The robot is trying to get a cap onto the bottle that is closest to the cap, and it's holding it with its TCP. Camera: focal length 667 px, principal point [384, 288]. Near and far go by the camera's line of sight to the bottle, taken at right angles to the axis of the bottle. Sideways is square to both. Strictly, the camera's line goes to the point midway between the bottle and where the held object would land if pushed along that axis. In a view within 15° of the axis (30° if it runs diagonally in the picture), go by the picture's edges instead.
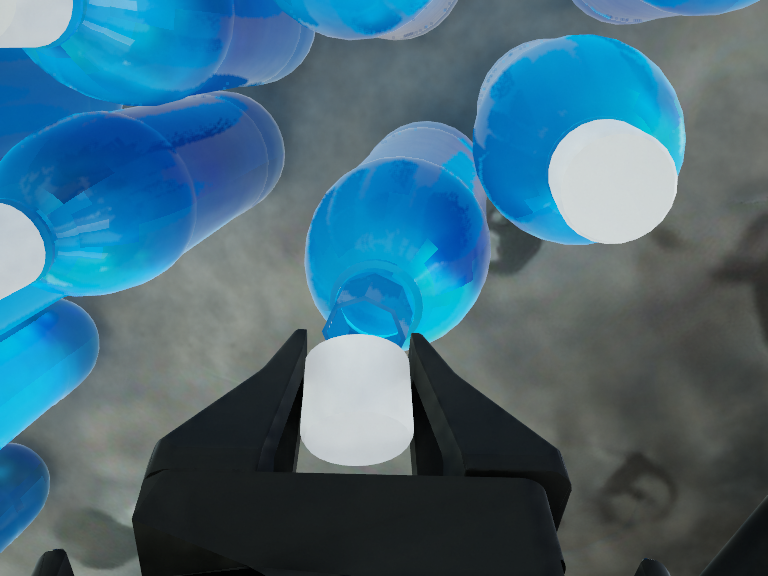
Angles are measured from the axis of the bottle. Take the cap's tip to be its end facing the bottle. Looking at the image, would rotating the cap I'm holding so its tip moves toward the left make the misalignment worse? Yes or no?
Yes

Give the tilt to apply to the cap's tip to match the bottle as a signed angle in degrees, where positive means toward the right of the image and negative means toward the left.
+17.7°

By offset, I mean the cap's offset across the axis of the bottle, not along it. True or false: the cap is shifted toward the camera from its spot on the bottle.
False

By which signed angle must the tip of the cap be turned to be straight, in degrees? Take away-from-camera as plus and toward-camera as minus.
+22.9°

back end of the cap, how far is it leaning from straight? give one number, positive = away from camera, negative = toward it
+22.9°

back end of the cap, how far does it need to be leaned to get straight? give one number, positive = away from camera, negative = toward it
-22.9°
